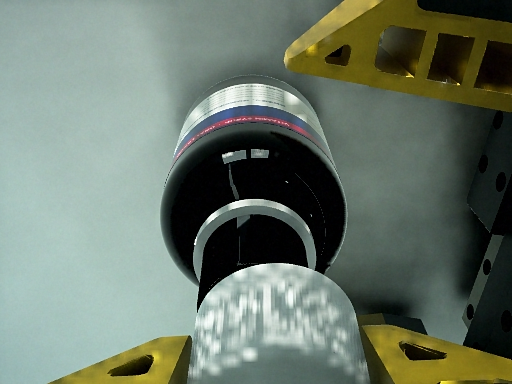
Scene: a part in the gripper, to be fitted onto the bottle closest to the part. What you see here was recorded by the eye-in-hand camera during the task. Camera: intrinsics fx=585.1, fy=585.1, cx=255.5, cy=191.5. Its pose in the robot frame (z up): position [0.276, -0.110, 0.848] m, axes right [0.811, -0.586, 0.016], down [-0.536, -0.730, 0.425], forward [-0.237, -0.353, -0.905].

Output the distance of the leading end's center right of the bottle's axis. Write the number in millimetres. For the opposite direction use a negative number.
+3.5
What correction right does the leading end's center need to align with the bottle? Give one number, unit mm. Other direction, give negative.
-3.5
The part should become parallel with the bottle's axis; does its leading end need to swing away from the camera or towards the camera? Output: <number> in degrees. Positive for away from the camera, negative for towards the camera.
+1
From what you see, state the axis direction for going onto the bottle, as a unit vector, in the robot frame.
[0.00, 0.00, -1.00]
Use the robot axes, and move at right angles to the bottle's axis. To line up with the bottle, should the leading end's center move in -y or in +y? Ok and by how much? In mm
-y, 3.0 mm
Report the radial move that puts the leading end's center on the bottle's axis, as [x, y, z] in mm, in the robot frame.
[-6.1, -3.0, 0.0]
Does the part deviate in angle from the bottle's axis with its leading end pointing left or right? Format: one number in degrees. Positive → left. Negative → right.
-1
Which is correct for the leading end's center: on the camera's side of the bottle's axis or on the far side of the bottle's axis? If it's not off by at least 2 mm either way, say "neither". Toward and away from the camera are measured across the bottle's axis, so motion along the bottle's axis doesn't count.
Camera's side
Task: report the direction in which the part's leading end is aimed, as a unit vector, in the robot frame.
[0.03, 0.00, -1.00]
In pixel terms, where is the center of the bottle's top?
[255, 308]
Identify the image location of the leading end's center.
[276, 330]
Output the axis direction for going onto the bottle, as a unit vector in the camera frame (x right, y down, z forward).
[-0.02, -0.42, 0.91]
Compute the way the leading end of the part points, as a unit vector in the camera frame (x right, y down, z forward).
[0.01, -0.44, 0.90]
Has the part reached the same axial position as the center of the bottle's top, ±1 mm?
No
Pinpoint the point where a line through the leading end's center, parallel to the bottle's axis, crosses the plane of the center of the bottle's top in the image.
[272, 283]
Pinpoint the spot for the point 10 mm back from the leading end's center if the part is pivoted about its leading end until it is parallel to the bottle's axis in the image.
[279, 371]
